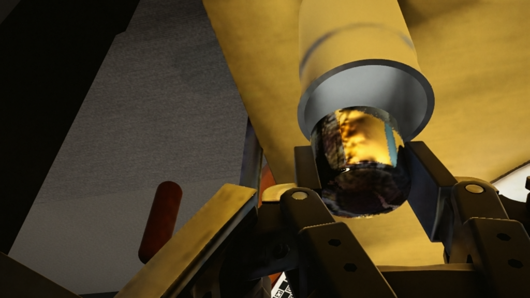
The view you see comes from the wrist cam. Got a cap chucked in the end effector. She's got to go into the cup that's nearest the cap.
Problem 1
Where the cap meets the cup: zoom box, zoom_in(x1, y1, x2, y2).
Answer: zoom_in(220, 0, 480, 260)
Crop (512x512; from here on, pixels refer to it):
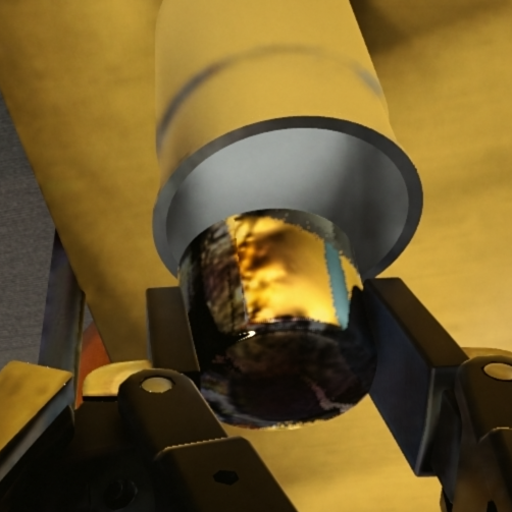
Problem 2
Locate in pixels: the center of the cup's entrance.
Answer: [283, 221]
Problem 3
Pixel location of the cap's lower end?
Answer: [264, 267]
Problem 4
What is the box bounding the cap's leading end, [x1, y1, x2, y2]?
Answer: [177, 204, 354, 321]
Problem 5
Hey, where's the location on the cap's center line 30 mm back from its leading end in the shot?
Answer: [279, 383]
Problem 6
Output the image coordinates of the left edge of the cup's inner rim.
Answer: [167, 240]
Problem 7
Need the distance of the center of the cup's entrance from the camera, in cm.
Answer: 19.0 cm
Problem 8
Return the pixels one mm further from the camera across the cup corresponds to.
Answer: 3.3
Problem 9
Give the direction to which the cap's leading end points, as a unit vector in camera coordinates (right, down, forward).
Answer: [0.04, -0.76, 0.65]
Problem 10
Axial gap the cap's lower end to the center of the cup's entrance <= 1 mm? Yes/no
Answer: no
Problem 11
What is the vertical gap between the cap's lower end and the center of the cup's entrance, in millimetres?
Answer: 9 mm
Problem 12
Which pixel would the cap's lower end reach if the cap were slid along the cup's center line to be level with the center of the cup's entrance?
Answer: [260, 237]
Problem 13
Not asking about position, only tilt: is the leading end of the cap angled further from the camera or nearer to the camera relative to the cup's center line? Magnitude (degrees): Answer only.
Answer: nearer, 1 deg
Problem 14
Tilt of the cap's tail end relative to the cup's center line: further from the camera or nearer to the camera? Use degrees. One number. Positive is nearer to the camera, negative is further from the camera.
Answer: -1
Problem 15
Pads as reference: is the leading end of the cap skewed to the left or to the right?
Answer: right
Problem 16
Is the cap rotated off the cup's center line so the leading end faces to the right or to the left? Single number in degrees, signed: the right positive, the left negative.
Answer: +1
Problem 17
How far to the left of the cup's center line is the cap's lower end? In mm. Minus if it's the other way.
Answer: +6
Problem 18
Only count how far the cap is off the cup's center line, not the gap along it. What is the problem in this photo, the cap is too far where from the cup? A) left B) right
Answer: A
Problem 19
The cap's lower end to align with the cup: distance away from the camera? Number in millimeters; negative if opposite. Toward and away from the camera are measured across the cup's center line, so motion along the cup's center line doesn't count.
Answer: -4
